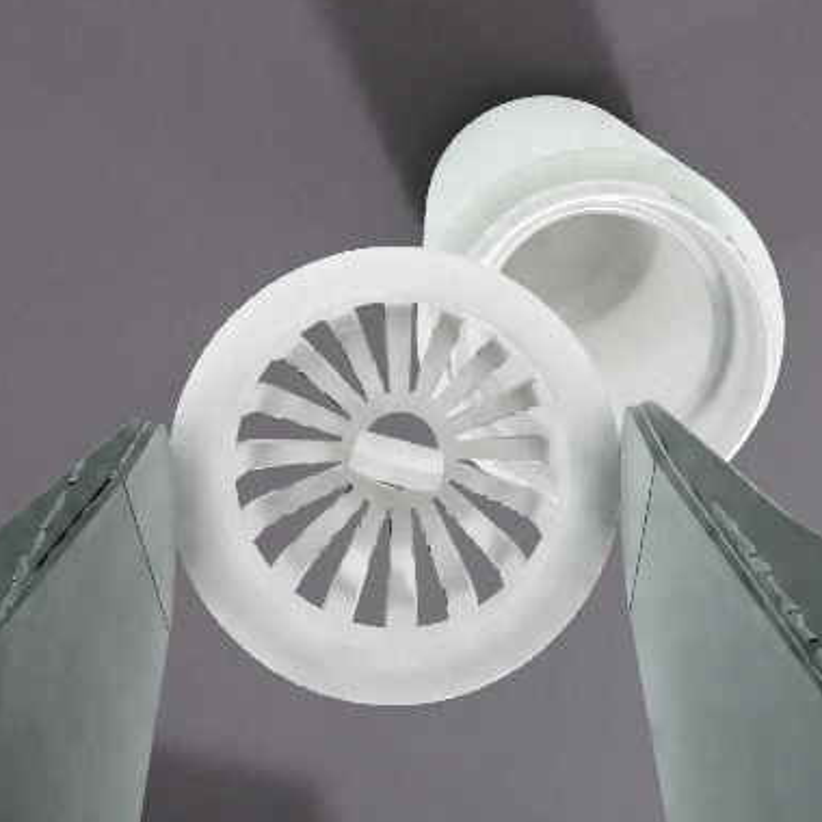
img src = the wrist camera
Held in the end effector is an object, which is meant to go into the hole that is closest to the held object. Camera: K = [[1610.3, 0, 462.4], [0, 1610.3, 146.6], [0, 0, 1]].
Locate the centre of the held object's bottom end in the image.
x=400, y=449

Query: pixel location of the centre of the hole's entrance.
x=611, y=353

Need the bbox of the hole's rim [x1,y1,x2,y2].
[456, 199, 765, 503]

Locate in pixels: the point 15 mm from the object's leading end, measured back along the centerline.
x=395, y=471

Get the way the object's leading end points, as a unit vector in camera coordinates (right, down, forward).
[-0.01, 0.04, 1.00]

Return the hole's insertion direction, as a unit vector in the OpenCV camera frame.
[-0.01, -0.09, 1.00]

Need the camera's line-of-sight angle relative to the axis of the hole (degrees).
13.8°

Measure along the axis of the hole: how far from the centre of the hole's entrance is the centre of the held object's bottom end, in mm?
Hard to tell from nearly end-on: probably 63 to 89 mm. A look from the side would help.

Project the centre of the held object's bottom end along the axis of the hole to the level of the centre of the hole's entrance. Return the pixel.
x=414, y=303

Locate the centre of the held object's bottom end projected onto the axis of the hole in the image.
x=691, y=522

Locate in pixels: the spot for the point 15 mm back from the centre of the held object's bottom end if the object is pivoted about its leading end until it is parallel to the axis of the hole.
x=395, y=493

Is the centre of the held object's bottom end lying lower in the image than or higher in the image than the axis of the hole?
higher

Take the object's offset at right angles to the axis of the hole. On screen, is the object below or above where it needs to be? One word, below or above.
above

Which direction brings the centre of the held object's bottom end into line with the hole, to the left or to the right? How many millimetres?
right, 30.3 mm

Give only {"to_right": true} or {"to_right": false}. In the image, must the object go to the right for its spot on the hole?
{"to_right": true}

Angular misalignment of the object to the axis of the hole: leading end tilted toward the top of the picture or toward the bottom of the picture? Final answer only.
down

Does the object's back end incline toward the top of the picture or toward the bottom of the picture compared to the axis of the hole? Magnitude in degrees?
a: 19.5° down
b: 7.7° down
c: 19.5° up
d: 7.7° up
d
